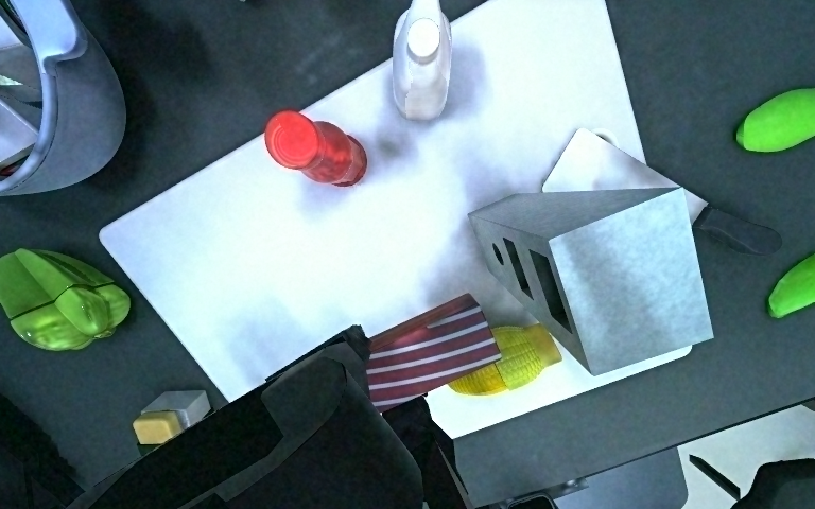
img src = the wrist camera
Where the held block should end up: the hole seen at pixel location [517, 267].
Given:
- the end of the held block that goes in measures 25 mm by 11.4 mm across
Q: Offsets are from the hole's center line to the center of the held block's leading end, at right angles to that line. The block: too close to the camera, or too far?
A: Too close
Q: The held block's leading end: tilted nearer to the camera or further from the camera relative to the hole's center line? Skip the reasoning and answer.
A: further
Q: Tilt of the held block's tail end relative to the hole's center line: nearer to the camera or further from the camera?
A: nearer
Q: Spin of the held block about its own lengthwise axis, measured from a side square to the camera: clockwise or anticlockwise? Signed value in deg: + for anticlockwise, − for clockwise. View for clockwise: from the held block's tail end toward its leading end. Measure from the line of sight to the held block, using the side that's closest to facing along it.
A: -33
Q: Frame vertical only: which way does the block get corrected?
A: Toward the top
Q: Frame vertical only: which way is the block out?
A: Toward the bottom
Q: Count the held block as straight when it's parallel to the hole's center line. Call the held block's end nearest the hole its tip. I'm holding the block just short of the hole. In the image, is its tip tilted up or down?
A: Up
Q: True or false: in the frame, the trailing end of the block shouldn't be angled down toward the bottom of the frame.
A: True
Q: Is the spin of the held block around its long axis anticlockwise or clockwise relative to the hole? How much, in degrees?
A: clockwise, 1 deg
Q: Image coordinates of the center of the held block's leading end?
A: x=486, y=324
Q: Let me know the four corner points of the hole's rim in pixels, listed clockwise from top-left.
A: x=502, y=236, x=513, y=241, x=534, y=301, x=521, y=290
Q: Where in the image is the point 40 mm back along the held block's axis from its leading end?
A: x=391, y=367
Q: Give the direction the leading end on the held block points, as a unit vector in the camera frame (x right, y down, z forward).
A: [0.90, -0.43, -0.05]
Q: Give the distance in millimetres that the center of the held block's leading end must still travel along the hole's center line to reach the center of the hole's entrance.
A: 21.1 mm
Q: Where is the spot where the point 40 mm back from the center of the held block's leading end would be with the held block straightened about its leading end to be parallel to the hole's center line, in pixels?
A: x=390, y=359
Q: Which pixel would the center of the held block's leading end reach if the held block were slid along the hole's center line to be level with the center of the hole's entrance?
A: x=540, y=304
